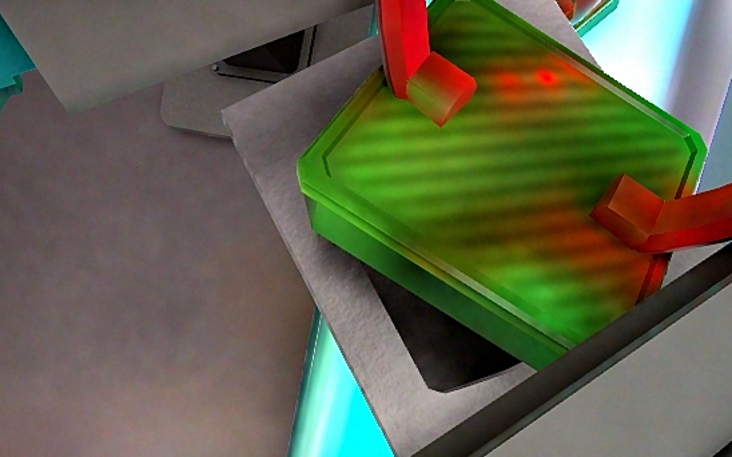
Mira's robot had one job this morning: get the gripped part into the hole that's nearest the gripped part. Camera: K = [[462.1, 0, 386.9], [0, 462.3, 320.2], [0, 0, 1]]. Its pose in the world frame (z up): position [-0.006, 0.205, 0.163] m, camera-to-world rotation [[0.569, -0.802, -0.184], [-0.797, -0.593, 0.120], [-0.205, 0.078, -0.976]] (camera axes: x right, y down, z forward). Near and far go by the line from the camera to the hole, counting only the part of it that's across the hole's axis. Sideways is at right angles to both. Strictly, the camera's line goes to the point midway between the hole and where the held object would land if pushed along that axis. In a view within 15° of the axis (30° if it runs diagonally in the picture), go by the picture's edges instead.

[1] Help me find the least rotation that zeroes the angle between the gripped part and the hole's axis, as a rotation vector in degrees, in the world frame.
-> [-6, -15, 2]

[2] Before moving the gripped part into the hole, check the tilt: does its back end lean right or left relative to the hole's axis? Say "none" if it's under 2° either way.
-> Right

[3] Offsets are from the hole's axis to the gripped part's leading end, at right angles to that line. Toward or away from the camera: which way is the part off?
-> Toward the camera

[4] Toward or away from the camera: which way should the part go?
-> Away from the camera

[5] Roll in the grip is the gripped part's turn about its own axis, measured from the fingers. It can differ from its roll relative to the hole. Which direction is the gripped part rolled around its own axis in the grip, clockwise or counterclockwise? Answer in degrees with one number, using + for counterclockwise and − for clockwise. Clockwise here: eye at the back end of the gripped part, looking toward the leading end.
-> +28

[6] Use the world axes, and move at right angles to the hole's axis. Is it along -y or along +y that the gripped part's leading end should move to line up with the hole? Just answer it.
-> +y

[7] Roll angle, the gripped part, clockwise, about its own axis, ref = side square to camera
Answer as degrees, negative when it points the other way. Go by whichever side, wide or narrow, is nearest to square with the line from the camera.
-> -6

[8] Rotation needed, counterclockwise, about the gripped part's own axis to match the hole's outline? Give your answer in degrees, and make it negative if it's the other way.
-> -31

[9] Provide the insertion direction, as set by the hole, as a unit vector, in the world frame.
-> [-0.30, 0.00, -0.95]

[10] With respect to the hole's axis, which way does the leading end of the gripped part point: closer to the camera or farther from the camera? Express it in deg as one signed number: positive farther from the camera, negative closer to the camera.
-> -14

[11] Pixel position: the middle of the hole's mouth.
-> (483, 209)

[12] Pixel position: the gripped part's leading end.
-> (496, 196)

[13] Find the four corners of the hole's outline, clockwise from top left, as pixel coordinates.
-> (294, 140), (518, 29), (687, 284), (443, 416)

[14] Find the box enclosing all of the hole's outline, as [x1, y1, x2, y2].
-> [294, 29, 687, 416]

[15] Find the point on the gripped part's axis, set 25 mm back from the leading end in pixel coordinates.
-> (610, 51)

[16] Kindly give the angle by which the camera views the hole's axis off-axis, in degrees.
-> 25°

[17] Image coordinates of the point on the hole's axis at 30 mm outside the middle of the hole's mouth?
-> (537, 87)

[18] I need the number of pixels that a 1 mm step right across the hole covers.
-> 6.2

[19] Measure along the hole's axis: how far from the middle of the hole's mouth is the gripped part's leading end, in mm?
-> 7.5 mm

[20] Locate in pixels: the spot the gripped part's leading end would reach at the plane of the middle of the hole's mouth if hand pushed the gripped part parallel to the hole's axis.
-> (487, 216)

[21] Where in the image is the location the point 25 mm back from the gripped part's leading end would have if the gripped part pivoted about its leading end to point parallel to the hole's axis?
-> (553, 80)
